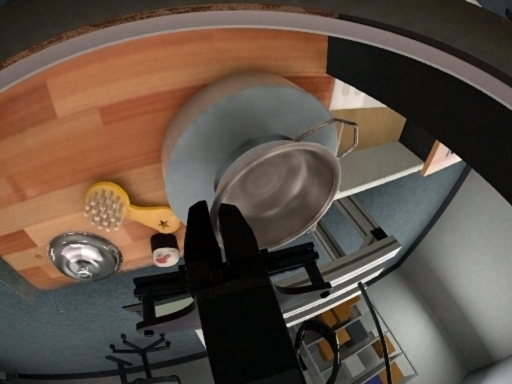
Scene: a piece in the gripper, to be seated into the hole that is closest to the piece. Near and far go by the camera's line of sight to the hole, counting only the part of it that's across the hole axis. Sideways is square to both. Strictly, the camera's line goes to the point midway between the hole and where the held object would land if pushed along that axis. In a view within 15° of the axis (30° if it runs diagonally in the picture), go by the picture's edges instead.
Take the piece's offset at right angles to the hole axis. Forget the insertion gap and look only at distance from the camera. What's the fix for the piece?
Move it away from the camera.

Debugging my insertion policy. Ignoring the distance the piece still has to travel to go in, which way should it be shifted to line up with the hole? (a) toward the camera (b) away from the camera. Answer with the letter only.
b
